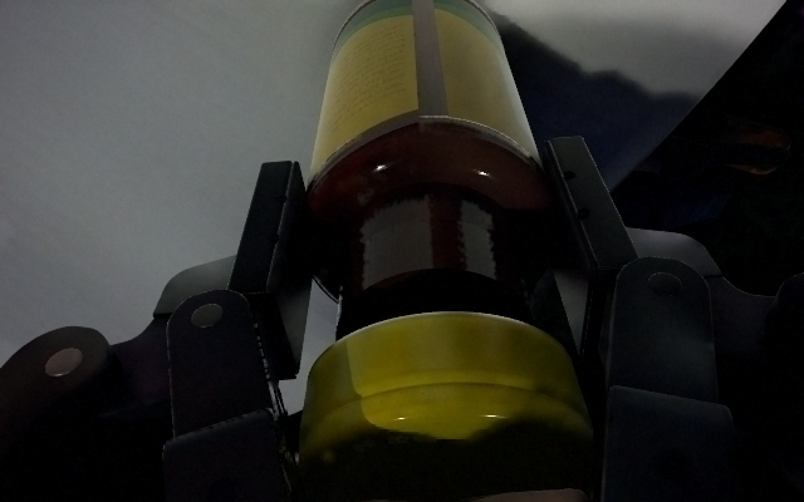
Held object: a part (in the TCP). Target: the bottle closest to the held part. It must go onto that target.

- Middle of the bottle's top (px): x=434, y=340
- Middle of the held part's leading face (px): x=439, y=389
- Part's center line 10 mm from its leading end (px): x=444, y=454
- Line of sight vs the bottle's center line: 50 degrees
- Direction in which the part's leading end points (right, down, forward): [-0.03, -0.75, 0.67]
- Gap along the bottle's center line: 10.0 mm
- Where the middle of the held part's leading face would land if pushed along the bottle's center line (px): x=436, y=338
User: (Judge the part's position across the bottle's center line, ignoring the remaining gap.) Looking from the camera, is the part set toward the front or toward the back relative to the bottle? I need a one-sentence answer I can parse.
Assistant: It is set toward the front.
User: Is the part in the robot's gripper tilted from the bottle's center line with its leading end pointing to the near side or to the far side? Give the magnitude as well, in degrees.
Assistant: 7 degrees to the near side
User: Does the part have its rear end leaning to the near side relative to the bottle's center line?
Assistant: No
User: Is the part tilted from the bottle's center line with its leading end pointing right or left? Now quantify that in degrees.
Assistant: 0 degrees
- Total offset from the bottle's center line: 0.7 mm
